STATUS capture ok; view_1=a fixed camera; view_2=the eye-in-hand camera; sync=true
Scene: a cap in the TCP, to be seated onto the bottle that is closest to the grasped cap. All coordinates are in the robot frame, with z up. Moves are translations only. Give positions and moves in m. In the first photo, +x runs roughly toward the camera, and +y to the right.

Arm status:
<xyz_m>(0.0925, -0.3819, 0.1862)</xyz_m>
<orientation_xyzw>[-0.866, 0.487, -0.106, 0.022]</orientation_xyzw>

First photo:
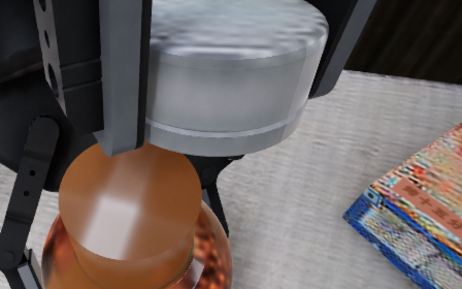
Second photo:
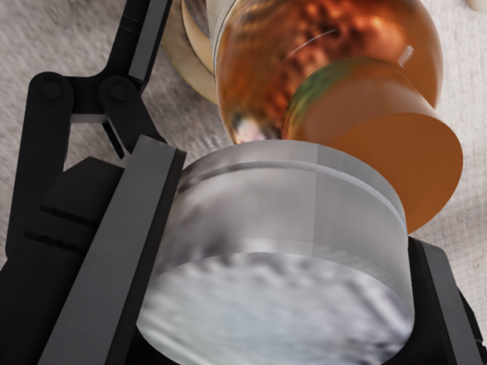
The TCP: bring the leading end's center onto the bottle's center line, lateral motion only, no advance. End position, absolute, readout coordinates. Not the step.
(0.1105, -0.3976, 0.1862)
